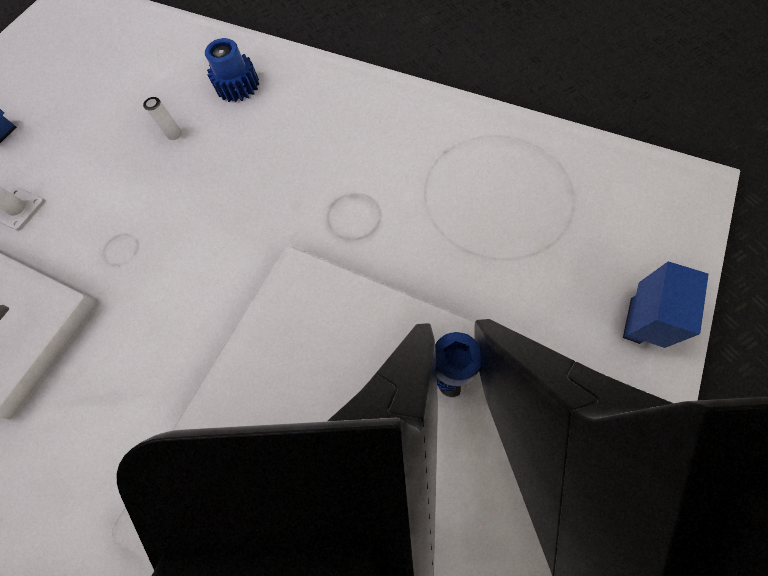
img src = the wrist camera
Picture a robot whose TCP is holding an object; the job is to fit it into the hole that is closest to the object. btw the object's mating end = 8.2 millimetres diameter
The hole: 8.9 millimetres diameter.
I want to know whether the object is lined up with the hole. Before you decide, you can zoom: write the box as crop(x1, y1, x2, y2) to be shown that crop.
crop(400, 340, 500, 440)
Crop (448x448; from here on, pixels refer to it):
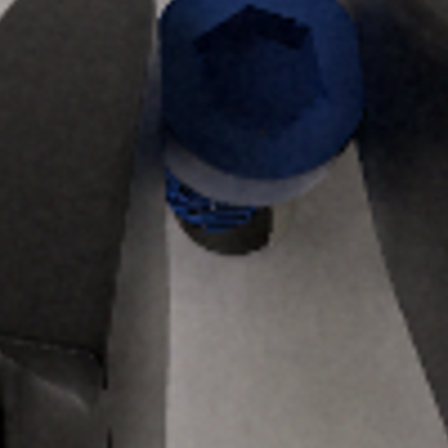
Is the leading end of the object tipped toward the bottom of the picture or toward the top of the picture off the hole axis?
Down
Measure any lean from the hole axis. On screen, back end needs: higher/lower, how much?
Lower, 3°
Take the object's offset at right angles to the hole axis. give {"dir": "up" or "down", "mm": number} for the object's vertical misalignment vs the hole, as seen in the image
{"dir": "up", "mm": 1}
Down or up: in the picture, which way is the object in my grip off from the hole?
up
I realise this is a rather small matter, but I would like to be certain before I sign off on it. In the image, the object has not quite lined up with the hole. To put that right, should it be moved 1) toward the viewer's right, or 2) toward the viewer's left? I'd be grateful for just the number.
1
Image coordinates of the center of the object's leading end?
(212, 173)
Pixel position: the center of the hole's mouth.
(232, 190)
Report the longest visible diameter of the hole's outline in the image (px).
130 px
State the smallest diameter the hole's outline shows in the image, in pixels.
122 px
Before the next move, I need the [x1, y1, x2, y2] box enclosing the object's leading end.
[154, 116, 270, 231]
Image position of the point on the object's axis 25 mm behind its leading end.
(253, 80)
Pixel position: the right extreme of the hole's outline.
(296, 190)
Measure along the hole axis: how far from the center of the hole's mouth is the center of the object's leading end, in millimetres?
Can't tell exactly when looking along the axis: about 0 to 9 mm. A look from the side would help.
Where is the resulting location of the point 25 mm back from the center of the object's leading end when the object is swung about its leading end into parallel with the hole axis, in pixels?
(250, 104)
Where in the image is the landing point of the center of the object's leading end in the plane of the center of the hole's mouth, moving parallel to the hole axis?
(210, 176)
